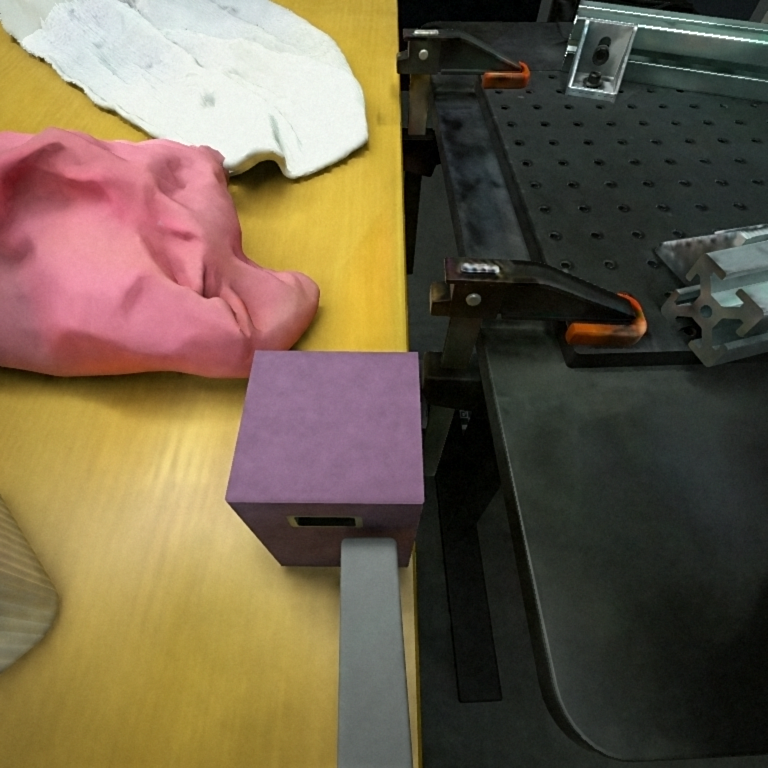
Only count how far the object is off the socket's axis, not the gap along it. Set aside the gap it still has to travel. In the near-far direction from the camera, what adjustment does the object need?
Move it nearer the camera.
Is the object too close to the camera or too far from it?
Too far
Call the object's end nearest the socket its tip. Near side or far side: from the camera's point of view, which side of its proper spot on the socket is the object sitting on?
Far side
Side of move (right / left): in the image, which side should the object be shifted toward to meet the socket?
Left
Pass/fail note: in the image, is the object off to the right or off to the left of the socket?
Off to the right
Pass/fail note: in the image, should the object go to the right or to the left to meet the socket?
To the left
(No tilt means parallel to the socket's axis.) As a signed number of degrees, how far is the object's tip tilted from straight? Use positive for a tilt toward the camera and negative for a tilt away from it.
-16°
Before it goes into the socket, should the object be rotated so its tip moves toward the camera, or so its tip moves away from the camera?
It should be rotated so its tip moves toward the camera.
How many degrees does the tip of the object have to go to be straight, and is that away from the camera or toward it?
16°, toward the camera
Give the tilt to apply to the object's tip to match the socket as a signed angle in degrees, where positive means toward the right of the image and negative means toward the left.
+2°
